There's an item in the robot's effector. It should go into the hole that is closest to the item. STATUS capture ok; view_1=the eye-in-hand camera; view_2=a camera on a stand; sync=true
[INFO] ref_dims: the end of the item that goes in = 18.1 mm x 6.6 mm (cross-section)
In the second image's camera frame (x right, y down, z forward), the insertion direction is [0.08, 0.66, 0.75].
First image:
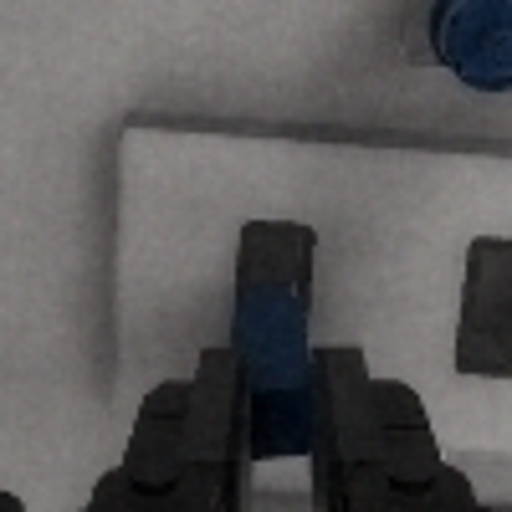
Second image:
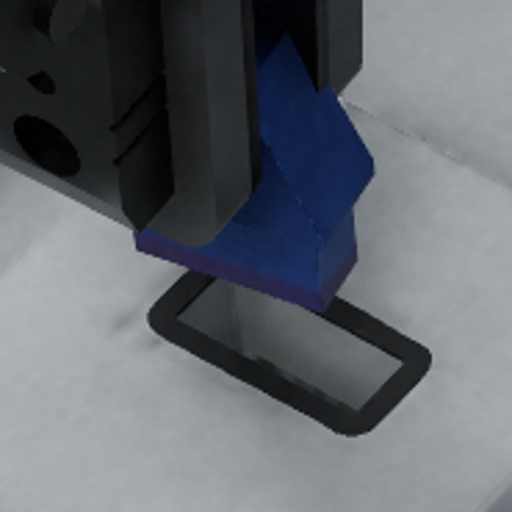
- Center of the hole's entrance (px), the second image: x=289, y=338
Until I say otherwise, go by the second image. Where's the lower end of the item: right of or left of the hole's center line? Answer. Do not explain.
Left
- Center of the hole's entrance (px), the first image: x=272, y=294
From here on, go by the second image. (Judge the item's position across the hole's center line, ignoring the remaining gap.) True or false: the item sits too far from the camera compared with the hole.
True
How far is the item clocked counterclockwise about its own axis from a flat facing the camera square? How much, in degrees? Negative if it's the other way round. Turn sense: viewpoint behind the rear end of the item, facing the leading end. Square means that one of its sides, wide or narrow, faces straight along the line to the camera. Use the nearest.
-33.7
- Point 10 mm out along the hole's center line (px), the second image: x=280, y=261
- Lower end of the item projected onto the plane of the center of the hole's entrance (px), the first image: x=275, y=313
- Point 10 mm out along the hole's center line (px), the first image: x=272, y=319
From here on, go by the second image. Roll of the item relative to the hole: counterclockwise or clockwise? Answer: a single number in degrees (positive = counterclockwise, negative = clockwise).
11.0
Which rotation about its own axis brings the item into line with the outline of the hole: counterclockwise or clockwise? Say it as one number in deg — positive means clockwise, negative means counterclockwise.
11.0
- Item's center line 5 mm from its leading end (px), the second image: x=241, y=217
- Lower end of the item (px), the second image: x=246, y=255
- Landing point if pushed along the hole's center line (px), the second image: x=255, y=327
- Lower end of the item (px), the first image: x=275, y=337
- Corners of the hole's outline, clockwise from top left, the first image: x=252, y=233, x=302, y=237, x=292, y=352, x=244, y=349
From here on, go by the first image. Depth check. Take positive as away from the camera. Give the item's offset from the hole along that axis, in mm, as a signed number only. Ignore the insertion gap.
+3
